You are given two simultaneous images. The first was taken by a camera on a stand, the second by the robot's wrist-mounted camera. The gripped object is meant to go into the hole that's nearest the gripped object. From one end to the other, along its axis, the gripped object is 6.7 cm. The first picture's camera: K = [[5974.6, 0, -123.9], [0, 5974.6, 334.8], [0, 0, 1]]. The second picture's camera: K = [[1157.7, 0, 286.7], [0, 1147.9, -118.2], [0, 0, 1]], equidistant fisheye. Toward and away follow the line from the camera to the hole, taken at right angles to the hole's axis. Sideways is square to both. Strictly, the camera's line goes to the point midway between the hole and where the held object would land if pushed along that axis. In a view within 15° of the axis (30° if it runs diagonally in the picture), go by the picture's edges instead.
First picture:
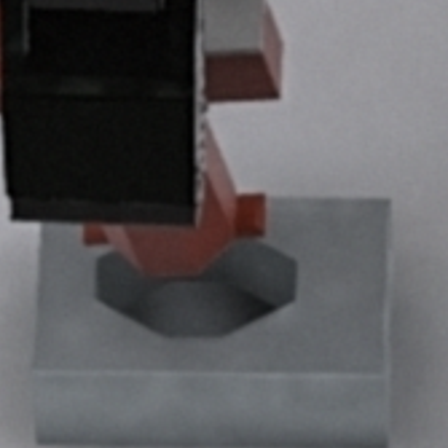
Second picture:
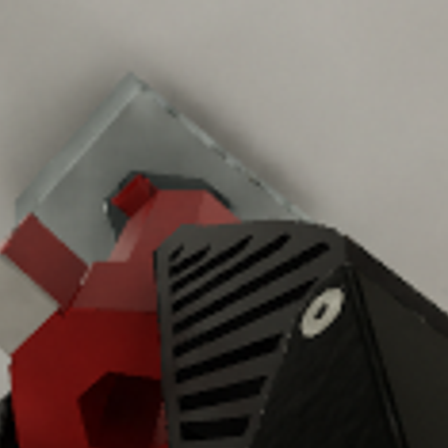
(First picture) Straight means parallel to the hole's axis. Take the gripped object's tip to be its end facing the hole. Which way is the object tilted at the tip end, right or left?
Right

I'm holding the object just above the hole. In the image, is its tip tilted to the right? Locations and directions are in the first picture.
Yes

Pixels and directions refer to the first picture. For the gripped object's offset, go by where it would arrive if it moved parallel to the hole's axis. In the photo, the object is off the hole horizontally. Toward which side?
The left side

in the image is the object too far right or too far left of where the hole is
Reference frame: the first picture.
too far left

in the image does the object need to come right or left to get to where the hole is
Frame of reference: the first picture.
right

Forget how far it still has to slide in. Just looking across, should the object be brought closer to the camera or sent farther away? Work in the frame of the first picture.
closer

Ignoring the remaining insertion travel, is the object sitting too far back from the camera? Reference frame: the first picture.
Yes.

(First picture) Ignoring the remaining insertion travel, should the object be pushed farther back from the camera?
No.

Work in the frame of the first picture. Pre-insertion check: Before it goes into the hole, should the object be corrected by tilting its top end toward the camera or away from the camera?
Its top end should be tilted 11° away from the camera.
